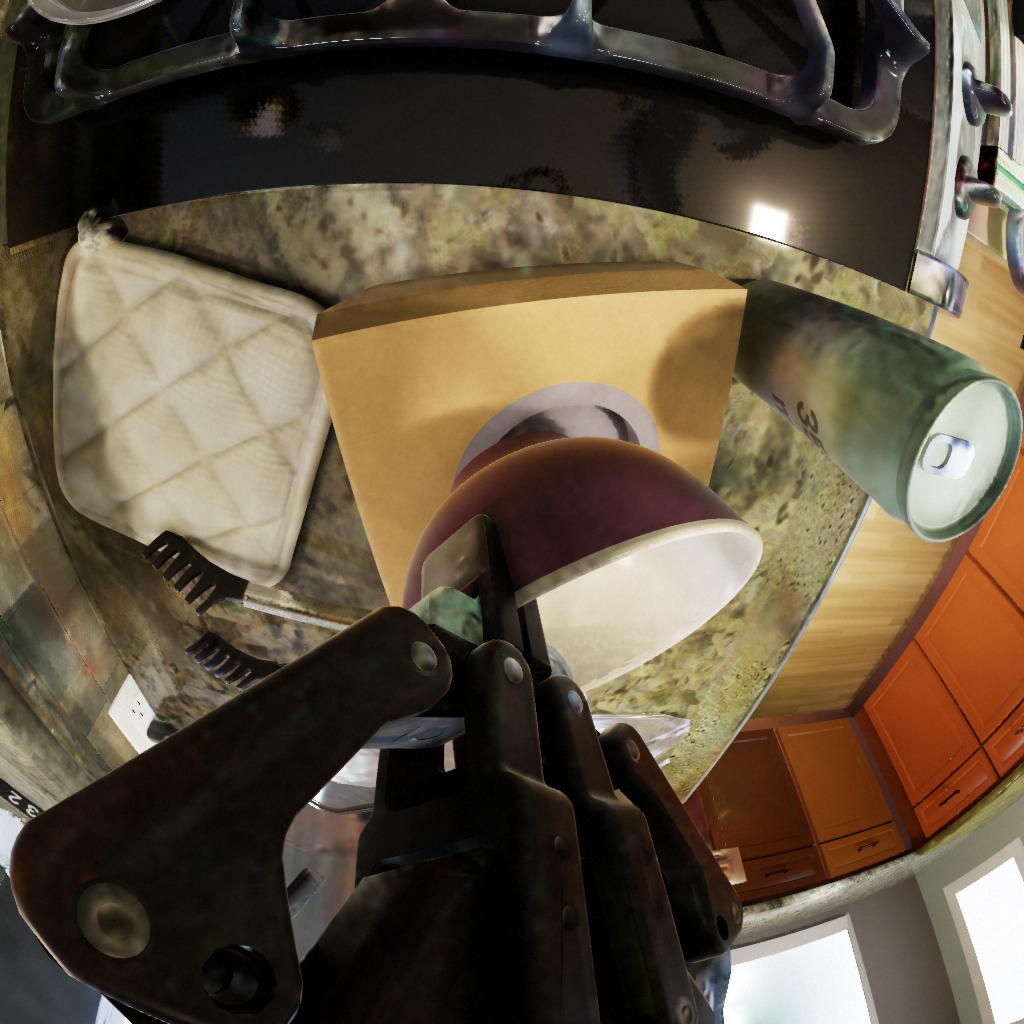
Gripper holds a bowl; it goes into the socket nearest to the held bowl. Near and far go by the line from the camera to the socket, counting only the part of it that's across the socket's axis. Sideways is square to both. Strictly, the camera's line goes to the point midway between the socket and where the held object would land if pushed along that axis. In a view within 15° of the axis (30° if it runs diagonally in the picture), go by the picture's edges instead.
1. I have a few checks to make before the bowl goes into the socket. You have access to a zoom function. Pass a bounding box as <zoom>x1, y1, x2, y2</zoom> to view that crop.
<zoom>230, 280, 680, 730</zoom>
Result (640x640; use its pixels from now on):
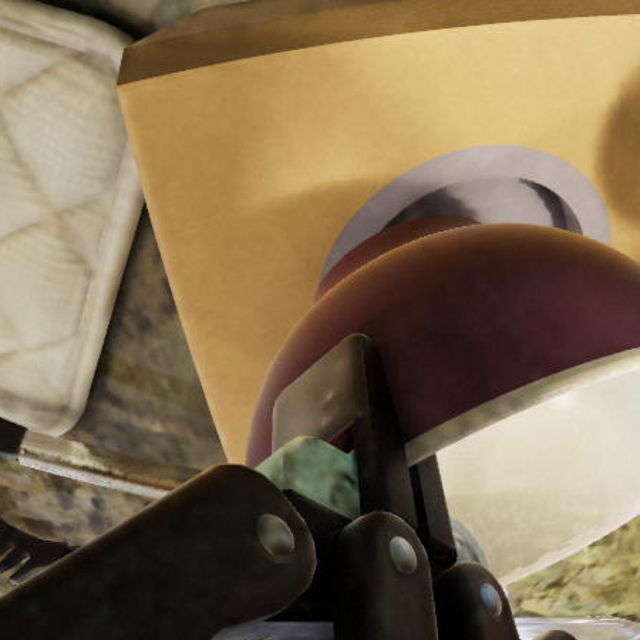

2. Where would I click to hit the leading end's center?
(410, 291)

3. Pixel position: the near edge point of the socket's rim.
(424, 195)

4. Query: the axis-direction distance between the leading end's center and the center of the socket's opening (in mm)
9 mm

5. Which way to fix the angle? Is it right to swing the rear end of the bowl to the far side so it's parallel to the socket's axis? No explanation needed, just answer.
No

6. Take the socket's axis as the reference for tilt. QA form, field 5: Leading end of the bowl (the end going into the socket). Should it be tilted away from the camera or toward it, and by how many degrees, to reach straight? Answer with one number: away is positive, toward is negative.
14°

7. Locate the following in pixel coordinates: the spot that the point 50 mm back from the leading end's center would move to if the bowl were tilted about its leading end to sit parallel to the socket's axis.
(483, 437)

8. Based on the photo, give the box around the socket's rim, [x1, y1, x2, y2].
[348, 176, 584, 382]

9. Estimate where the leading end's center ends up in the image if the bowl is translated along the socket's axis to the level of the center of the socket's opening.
(400, 271)

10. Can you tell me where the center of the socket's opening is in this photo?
(472, 288)

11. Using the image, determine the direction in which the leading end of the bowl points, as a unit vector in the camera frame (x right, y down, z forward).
[-0.35, -0.76, 0.54]

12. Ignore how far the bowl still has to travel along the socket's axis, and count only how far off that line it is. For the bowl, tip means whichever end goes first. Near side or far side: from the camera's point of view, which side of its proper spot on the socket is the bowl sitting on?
Near side

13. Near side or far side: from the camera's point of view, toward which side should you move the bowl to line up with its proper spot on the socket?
Far side
